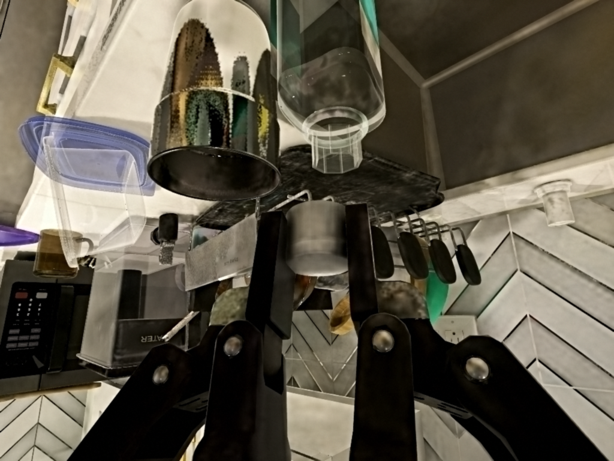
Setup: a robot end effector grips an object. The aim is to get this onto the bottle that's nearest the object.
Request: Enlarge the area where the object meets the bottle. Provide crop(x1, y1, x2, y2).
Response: crop(230, 100, 430, 300)
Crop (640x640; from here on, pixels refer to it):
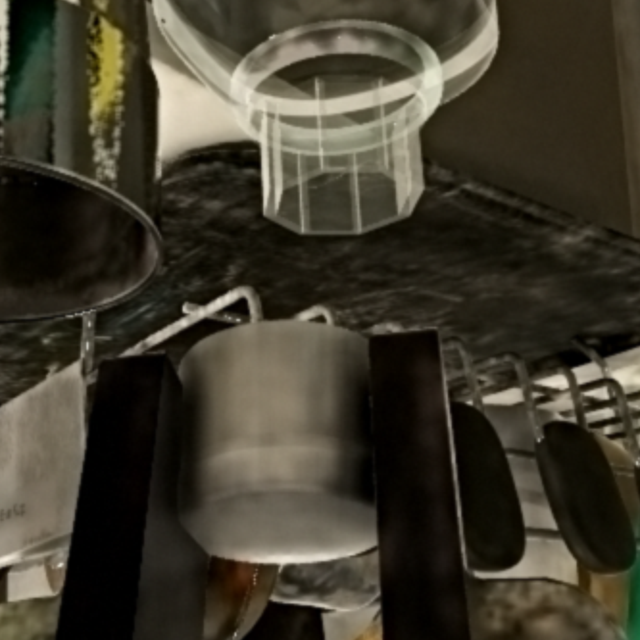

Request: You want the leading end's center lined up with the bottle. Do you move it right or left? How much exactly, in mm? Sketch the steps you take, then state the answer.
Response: Leading end at x=282, y=371, bottle at x=342, y=203
Gap along the axis ≈ 18.0 mm
Pushed straight on, it lands at x=275, y=223
Its miss has a component of 67.2 px left
Scale that way ≈ 8.8 px/mm
Offset = 67.2 / 8.8 = 7.6 mm
=> 7.6 mm right

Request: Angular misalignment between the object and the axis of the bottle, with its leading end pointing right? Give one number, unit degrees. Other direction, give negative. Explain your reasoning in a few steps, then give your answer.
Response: Leading end at x=282, y=371
10 mm back along its center line: x=283, y=453
If it were straight, that would be at x=286, y=459
The difference has a component of 1.2 px left
At about 9.23 px/mm, that's 1.2 / 9.23 = 0.1 mm
Its tail end leans asin(0.1 / 10) = 1° that way, so its leading end points right
=> 1

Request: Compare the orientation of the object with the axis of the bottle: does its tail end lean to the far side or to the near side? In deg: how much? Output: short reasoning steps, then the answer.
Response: If it were straight, the object would be seen about 73° from end-on
It's seen about 62° from end-on
Its tail end leans 73 - 62 = 11° to the near side, so its leading end points to the far side
=> 11 degrees to the near side

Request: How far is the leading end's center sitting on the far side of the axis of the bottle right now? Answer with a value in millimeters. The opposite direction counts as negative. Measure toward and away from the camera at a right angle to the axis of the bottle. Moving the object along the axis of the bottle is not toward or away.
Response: 4.1

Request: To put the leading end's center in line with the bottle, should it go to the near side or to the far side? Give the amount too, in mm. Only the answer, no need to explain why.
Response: 4.1 mm to the near side
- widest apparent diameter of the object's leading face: 207 px
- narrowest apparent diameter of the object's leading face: 98 px
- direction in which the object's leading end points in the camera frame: [0.00, -0.90, 0.43]
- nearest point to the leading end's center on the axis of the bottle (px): x=351, y=356
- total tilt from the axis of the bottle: 11 degrees
